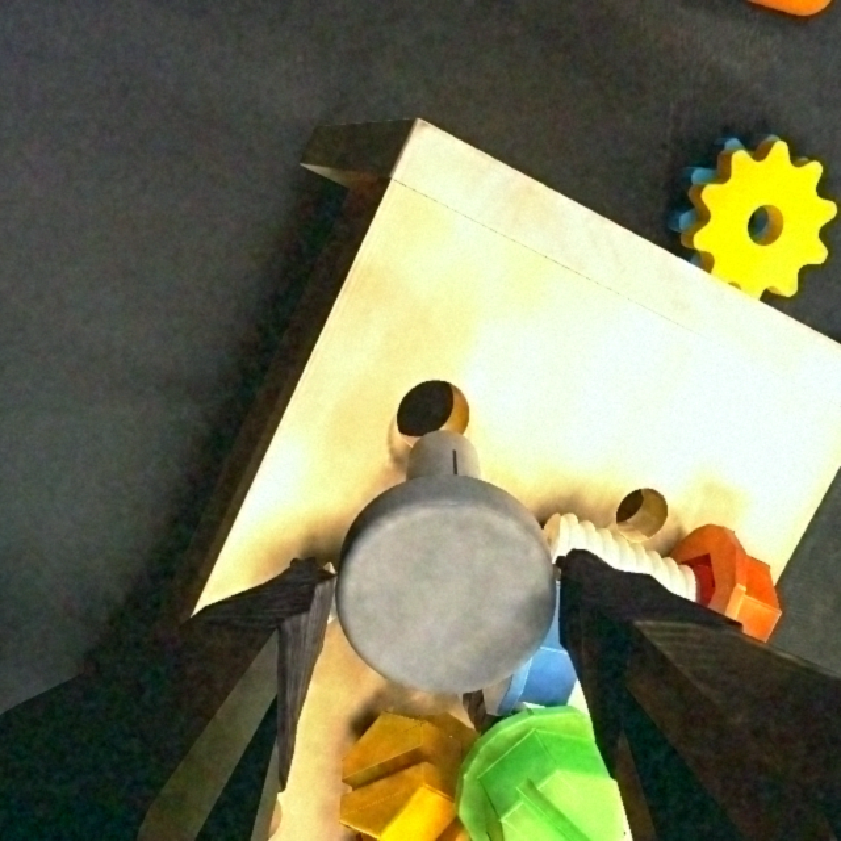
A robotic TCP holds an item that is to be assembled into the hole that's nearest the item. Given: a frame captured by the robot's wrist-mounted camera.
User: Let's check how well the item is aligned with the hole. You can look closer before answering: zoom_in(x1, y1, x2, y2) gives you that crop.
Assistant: zoom_in(300, 310, 620, 630)
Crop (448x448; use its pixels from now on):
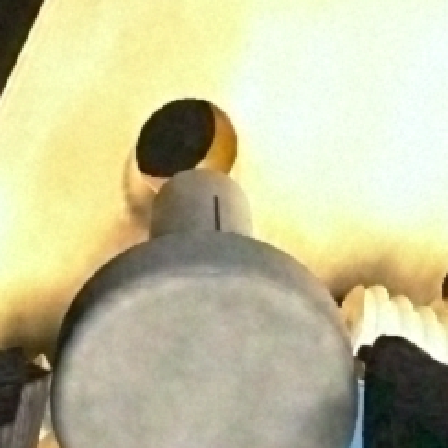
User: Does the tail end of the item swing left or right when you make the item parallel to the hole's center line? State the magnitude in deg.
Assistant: 15° right
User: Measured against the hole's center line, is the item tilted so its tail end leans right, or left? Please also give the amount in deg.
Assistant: 15° left
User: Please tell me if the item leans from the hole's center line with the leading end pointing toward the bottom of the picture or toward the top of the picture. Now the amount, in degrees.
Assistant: 4° up
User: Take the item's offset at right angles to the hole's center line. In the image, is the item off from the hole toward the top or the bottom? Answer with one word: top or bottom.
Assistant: bottom
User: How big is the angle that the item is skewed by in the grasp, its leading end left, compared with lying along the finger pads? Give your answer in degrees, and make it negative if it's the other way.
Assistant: -1
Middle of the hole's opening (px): [187, 149]
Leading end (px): [200, 214]
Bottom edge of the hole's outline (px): [186, 200]
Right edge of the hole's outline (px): [237, 146]
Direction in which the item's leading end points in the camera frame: [0.02, -0.33, 0.94]
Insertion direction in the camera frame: [-0.25, -0.27, 0.93]
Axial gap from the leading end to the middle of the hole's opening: 10 mm
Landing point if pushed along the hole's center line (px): [183, 193]
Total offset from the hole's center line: 7 mm
